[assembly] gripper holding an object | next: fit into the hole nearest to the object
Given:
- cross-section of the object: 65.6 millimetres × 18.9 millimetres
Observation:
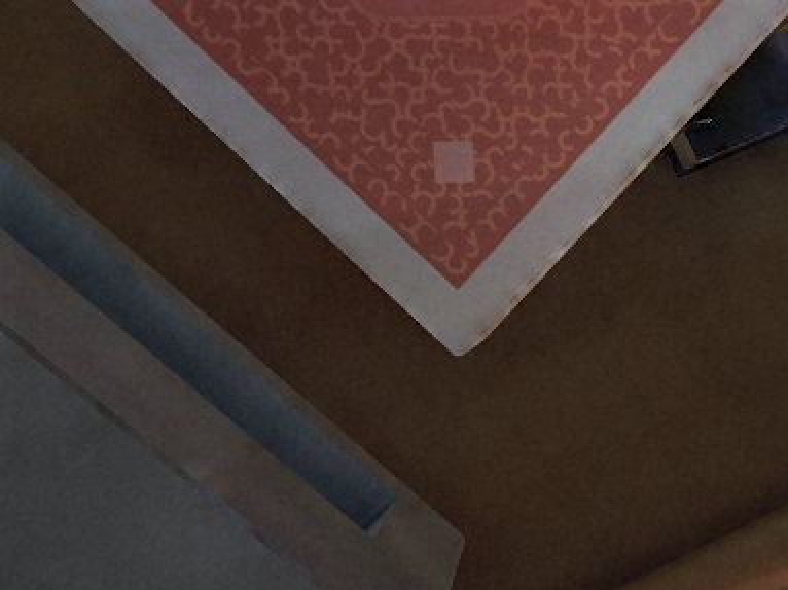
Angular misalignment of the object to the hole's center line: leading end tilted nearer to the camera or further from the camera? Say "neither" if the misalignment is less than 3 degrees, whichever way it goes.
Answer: neither

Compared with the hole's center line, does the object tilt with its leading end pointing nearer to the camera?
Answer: No

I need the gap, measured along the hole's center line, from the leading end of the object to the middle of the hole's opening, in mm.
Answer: 25

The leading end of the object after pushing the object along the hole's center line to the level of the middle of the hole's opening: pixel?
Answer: (127, 311)

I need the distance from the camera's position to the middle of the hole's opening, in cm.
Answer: 15.1 cm

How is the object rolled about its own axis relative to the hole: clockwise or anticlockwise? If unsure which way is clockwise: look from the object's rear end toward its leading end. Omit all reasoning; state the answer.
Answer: Clockwise

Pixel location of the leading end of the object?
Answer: (261, 158)

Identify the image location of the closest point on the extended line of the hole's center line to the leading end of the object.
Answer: (306, 192)

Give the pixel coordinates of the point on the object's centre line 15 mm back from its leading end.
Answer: (344, 61)
